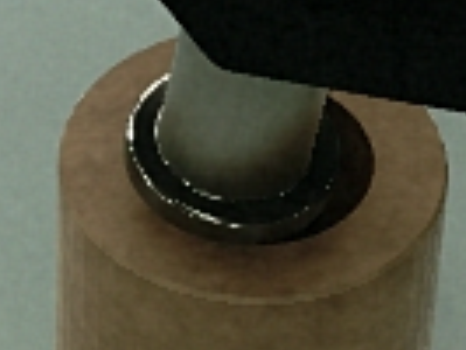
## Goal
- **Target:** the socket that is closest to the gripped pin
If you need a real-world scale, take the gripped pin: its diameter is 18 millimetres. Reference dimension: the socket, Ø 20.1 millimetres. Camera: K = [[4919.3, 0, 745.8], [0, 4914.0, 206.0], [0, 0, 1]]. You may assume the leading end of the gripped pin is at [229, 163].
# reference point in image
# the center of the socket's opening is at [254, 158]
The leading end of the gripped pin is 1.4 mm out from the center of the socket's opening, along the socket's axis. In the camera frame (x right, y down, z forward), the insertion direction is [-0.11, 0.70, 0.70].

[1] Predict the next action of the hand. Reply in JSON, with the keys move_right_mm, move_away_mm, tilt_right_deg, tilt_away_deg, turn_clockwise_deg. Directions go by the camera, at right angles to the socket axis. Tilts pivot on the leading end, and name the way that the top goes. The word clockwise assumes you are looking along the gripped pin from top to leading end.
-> {"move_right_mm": 2.1, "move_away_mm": 2.2, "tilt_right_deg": -7, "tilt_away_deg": 5, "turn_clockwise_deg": 0}
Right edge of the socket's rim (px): [374, 165]
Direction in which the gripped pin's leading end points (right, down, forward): [-0.23, 0.62, 0.75]
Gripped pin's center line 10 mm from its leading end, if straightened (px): [234, 77]
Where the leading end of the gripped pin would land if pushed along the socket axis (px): [228, 175]
